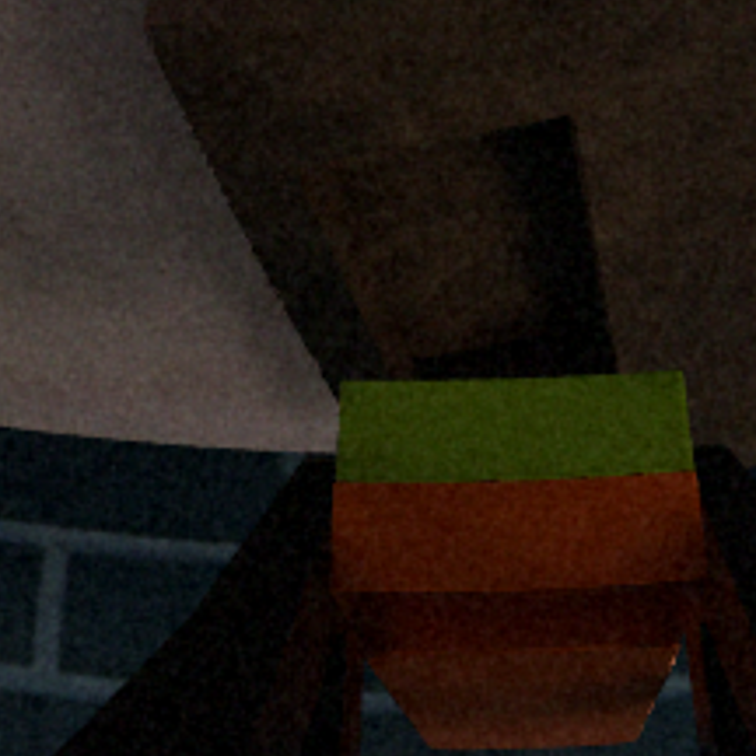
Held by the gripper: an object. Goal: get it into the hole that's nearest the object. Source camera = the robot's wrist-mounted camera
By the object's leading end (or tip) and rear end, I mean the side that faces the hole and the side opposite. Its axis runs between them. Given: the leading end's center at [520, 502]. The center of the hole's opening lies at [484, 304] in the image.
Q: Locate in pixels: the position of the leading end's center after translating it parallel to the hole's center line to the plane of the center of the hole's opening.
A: [487, 297]
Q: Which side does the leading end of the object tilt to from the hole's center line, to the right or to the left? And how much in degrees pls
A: right, 7°
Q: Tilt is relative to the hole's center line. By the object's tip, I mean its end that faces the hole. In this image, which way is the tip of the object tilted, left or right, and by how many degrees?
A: Right, 7 degrees
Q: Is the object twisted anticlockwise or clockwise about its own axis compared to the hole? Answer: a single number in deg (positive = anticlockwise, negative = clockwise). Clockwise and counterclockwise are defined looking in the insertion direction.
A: -7
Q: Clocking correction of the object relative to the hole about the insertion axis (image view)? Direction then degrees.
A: CCW 7 deg
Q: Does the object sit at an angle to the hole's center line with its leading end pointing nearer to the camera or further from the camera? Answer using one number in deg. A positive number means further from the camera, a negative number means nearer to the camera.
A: -4
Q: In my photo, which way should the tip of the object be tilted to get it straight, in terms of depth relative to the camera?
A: Away from the camera
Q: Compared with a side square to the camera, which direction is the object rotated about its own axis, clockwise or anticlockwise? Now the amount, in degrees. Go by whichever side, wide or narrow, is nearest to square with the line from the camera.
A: anticlockwise, 1°
